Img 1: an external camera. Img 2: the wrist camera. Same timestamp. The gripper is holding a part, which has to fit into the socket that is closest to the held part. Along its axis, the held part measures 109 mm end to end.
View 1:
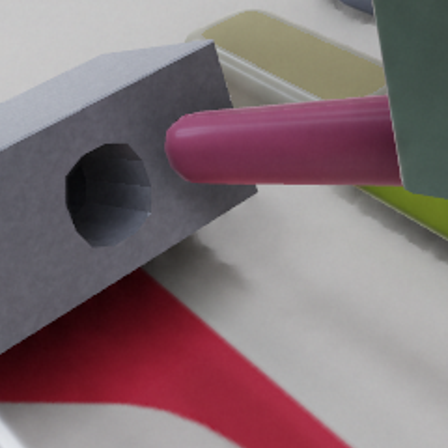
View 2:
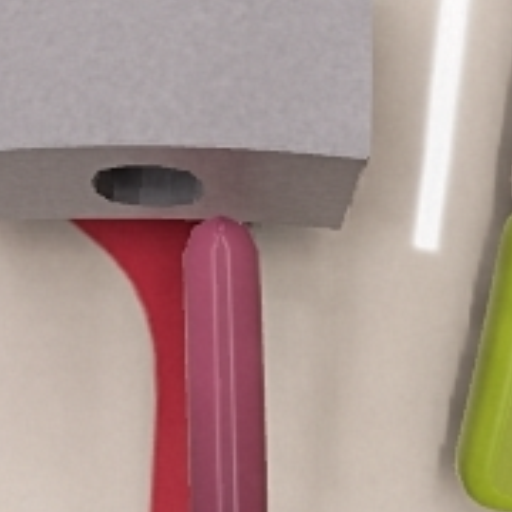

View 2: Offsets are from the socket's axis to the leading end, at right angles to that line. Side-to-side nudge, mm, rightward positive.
-10.0 mm
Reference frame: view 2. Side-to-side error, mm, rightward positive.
10.0 mm
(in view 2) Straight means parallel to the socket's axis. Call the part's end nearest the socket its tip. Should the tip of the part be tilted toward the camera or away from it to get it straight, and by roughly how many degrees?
Toward the camera, 2°
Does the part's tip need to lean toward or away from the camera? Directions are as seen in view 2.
It needs to lean toward the camera.
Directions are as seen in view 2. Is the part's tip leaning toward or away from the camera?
It's leaning away from the camera.
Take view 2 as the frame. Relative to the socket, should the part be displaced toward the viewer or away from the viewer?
Away from the viewer
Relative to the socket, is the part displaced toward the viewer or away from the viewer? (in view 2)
Toward the viewer
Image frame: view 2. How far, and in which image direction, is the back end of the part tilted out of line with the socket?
5° to the right
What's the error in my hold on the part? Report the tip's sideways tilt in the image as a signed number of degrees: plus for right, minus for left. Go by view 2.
-5°
